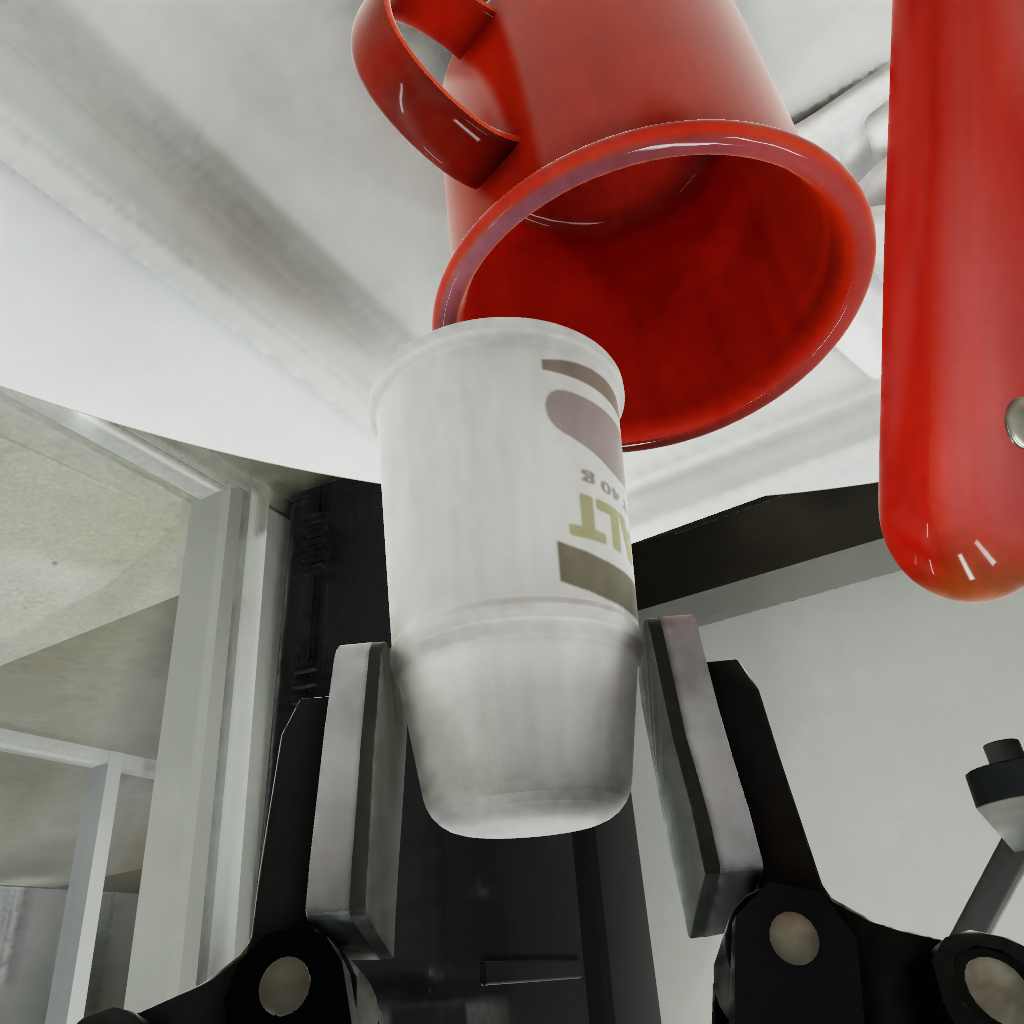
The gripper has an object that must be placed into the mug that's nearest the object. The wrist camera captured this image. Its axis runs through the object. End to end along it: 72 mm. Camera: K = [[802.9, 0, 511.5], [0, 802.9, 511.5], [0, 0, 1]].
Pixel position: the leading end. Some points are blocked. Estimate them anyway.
(497, 404)

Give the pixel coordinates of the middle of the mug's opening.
(652, 329)

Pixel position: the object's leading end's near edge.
(467, 318)

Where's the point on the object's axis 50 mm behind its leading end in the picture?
(518, 670)

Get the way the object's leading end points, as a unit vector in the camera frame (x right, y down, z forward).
[-0.07, -0.87, 0.49]

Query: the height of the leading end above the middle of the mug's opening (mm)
25.9 mm

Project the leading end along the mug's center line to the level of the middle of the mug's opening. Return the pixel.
(486, 301)

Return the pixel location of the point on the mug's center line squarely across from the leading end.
(677, 427)

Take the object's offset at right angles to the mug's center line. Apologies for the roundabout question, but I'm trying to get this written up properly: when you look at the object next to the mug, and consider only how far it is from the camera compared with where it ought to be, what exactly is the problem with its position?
It's too close to the camera

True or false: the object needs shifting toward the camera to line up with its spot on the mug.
False

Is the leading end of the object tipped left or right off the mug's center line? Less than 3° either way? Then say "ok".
ok

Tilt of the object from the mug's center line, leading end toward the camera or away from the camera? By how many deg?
toward, 1°

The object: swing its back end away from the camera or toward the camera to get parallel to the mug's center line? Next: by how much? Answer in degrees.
toward, 1°

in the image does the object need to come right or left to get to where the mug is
right

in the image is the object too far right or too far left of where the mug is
too far left

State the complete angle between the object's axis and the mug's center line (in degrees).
2°
